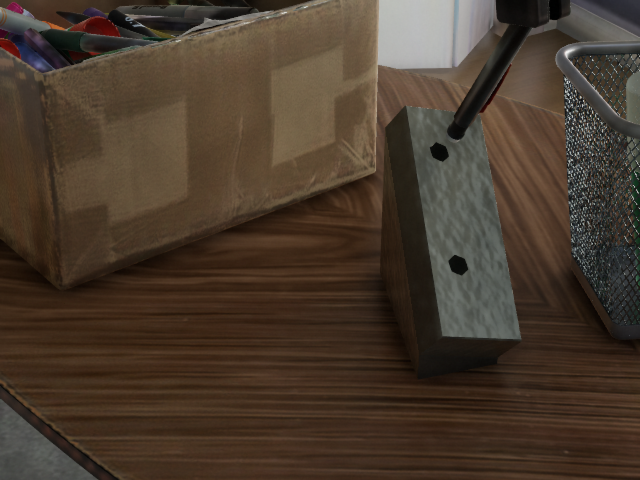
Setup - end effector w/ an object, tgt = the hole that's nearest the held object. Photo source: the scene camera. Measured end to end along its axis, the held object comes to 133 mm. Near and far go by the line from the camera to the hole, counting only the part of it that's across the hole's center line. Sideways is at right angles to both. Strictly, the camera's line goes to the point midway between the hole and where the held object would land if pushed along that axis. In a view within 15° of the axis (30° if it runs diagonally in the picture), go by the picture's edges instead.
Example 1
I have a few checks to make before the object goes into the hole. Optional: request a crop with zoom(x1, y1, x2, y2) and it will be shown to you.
zoom(410, 80, 510, 180)
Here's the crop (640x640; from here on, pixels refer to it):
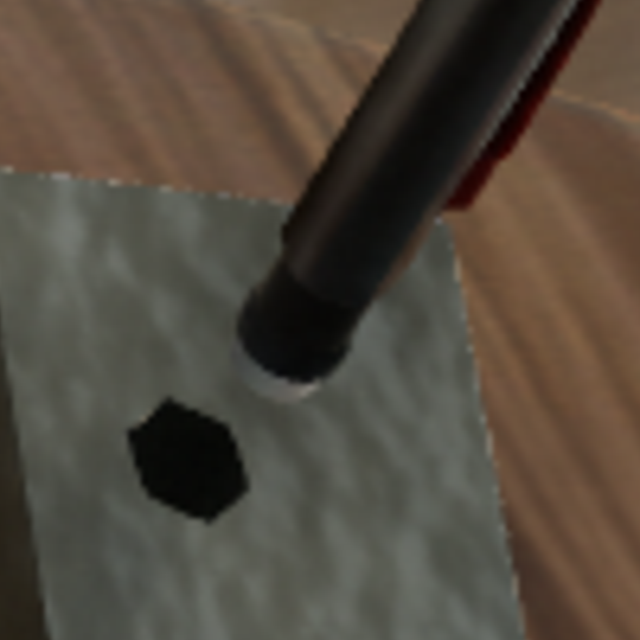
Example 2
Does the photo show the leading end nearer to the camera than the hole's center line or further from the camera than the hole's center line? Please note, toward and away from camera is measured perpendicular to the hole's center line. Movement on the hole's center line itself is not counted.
Further
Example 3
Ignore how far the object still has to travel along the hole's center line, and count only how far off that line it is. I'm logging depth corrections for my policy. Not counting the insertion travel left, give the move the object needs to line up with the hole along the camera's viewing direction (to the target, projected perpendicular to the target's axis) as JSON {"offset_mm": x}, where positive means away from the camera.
{"offset_mm": -1.6}
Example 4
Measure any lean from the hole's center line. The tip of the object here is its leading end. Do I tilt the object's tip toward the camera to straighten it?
No.
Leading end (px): [270, 367]
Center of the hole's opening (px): [188, 461]
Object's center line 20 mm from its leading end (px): [385, 180]
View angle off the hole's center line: 41 deg
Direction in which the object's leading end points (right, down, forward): [-0.30, 0.55, 0.78]
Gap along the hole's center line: 10.9 mm
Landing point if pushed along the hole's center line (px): [195, 443]
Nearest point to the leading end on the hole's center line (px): [263, 385]
